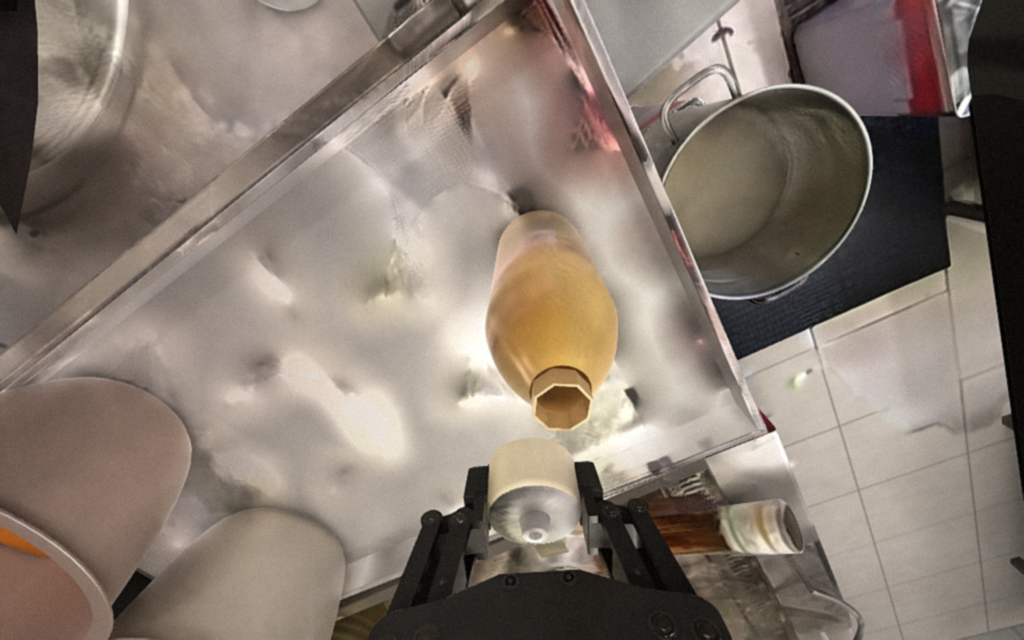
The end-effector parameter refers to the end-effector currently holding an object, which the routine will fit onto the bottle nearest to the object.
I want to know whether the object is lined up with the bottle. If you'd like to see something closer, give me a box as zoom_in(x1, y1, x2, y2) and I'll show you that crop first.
zoom_in(350, 290, 620, 560)
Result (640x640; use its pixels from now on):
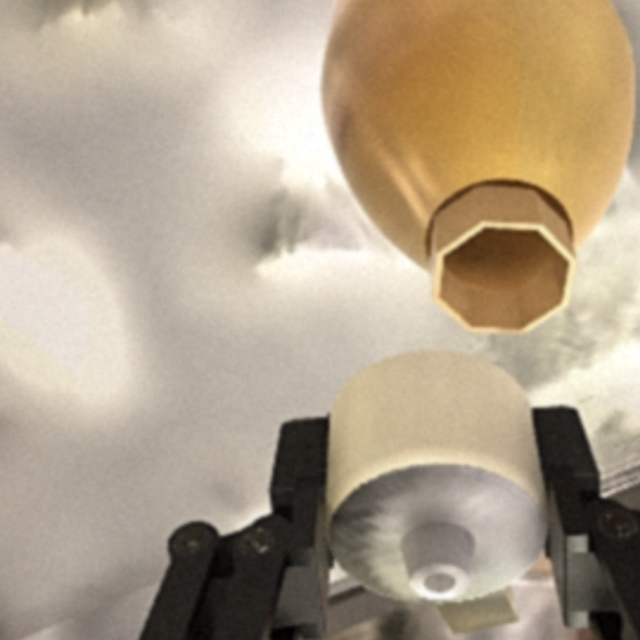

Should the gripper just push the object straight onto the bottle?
No. Move the object 17.3 mm to the right and 3.8 mm toward the viewer. Then push it straight on.

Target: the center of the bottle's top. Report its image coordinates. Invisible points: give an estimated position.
(503, 280)

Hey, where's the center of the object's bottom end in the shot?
(430, 419)

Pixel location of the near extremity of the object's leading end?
(419, 344)

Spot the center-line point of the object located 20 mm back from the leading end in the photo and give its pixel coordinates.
(435, 518)

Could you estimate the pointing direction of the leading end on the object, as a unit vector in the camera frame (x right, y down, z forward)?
[0.00, -0.46, 0.89]

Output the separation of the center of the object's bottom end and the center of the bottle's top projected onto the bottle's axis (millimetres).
32.1

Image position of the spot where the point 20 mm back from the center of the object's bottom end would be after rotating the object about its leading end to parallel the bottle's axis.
(435, 516)

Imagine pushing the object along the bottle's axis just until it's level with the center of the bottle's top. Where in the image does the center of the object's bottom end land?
(424, 301)
